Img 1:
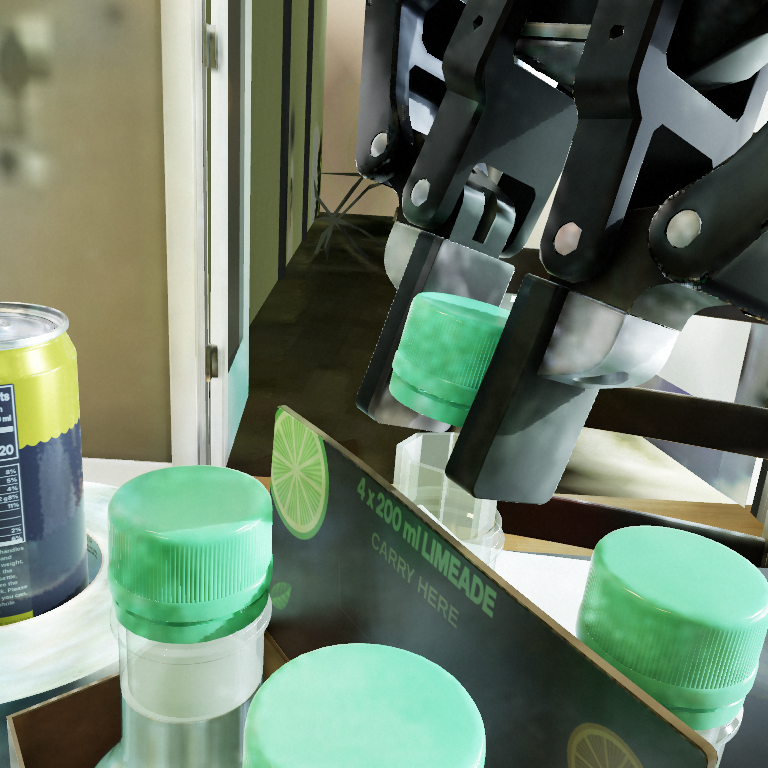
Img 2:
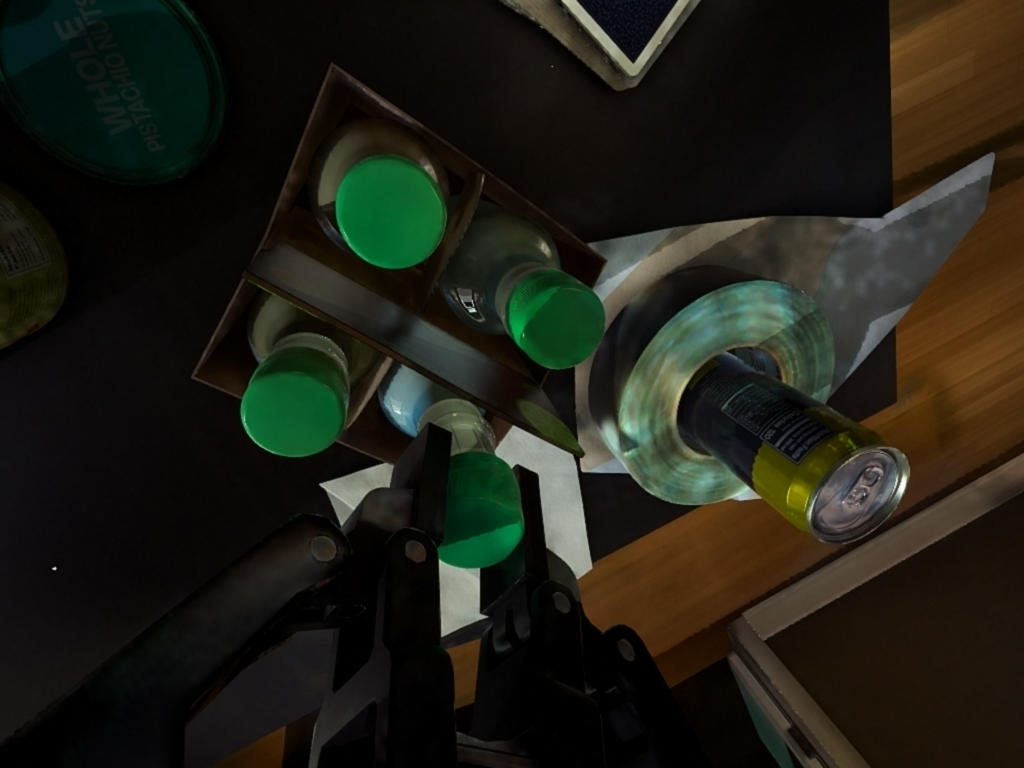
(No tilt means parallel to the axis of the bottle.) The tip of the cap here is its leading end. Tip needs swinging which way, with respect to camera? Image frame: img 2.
Away from the camera.

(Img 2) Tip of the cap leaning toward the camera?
Yes

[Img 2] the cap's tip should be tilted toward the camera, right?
no

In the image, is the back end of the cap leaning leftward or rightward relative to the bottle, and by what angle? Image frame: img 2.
Leftward, 10°

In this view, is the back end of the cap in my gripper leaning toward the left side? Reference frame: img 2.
Yes

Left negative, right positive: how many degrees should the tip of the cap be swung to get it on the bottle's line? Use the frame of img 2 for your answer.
-10°

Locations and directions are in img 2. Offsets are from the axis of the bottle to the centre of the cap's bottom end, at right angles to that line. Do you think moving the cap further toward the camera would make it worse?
Yes

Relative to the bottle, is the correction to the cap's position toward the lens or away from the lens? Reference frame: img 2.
Away from the lens
